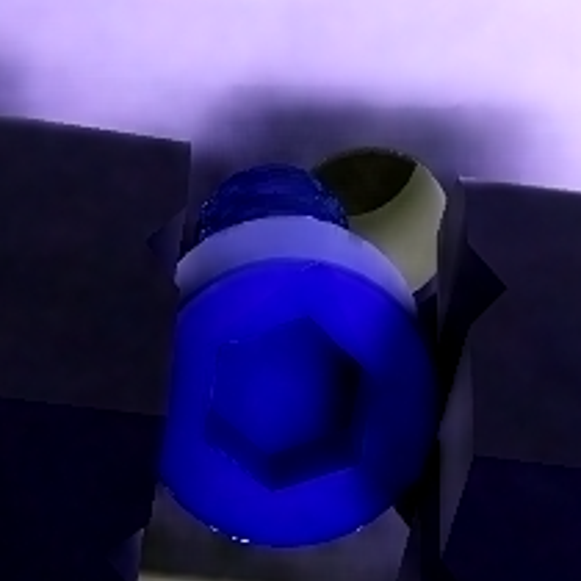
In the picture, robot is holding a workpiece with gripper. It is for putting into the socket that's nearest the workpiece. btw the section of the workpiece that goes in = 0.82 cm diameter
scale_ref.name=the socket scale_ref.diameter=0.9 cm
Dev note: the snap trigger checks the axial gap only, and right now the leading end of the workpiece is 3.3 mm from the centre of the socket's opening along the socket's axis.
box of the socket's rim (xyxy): [284, 150, 450, 306]
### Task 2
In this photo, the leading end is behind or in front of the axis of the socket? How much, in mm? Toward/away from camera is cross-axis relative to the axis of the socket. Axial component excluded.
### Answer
in front, 2 mm
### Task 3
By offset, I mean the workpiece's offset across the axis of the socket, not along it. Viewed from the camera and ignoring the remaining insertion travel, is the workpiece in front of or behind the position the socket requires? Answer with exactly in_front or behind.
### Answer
in_front
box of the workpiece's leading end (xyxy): [195, 164, 349, 314]
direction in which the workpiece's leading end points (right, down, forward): [-0.04, -0.13, 0.99]
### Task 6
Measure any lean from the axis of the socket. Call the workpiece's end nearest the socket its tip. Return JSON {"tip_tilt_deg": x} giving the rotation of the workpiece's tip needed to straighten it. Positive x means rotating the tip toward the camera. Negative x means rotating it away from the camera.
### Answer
{"tip_tilt_deg": 7}
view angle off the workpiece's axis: 14 degrees
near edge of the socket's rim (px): (350, 152)
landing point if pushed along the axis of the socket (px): (268, 218)
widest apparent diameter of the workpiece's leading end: 156 px
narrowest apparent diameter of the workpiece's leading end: 149 px
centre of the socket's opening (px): (367, 228)
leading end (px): (272, 240)
